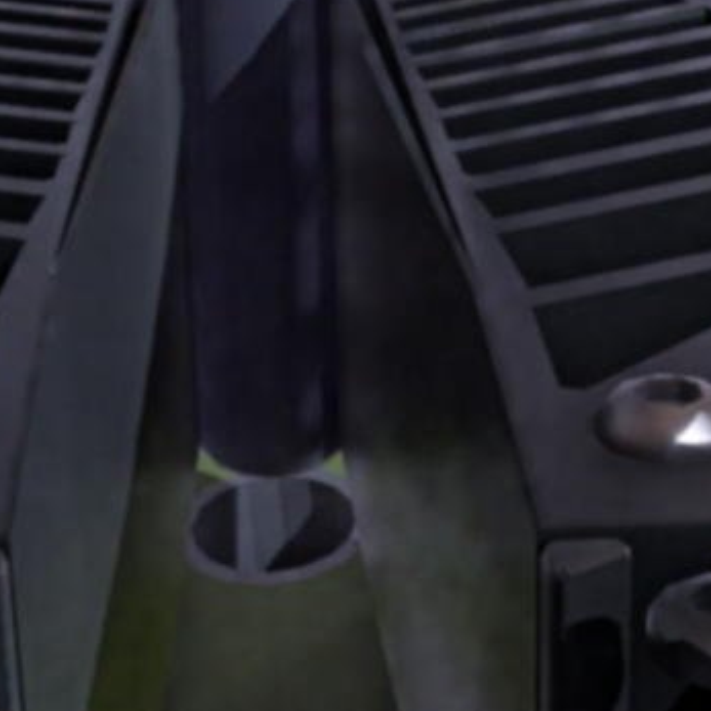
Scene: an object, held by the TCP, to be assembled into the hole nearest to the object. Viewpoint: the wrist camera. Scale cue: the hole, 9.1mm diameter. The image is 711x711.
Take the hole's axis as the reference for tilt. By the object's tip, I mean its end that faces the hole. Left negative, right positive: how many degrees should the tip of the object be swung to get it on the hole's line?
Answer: 5°

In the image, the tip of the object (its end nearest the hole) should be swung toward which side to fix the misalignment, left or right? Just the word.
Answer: right

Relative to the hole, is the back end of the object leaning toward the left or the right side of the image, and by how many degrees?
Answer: Toward the right side, 5 degrees

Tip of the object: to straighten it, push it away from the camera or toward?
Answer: Away

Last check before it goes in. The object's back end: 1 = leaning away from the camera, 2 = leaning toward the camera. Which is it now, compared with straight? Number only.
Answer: 1

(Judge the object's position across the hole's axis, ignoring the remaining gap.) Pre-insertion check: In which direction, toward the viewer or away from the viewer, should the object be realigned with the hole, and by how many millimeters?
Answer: Away from the viewer, 4 mm
